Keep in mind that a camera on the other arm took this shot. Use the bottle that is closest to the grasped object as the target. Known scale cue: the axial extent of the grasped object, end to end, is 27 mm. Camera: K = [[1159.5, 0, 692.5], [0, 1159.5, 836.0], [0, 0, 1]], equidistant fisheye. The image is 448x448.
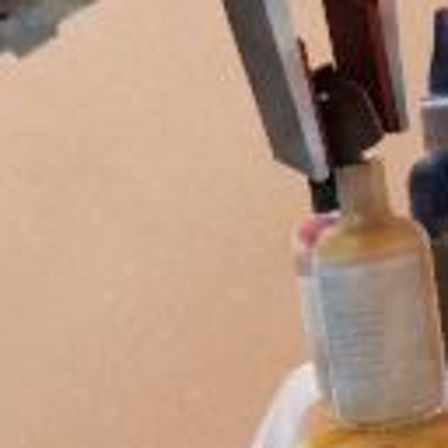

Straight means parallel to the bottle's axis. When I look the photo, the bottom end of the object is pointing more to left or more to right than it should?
right
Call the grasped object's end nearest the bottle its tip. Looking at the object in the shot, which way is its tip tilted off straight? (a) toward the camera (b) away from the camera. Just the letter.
b
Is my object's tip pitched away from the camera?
Yes.
